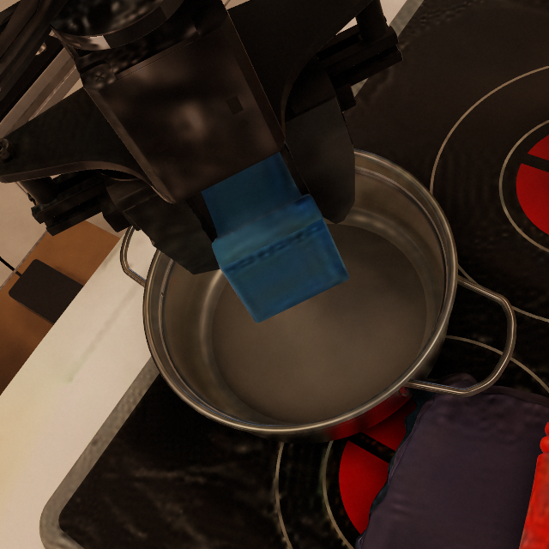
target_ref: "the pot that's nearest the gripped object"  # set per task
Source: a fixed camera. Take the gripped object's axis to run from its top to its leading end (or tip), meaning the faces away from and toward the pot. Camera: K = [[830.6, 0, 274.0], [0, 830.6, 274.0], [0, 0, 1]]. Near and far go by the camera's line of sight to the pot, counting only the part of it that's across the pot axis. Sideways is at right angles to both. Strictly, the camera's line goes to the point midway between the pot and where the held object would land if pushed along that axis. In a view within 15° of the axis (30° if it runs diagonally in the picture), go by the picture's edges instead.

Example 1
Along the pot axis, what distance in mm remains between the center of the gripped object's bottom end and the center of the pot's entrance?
13.2 mm

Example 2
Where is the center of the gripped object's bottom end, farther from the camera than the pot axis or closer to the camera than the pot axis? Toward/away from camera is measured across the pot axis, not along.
farther

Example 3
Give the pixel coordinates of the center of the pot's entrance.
(292, 276)

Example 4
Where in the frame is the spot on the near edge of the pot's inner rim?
(363, 402)

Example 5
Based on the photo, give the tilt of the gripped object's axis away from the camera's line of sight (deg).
43

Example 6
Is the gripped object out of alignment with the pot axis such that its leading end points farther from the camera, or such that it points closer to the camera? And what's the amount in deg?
6° closer

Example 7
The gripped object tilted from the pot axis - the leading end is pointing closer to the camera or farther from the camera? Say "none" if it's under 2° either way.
closer

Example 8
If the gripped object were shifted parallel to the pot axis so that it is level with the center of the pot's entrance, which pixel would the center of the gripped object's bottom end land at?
(283, 250)

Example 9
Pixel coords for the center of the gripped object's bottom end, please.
(270, 228)
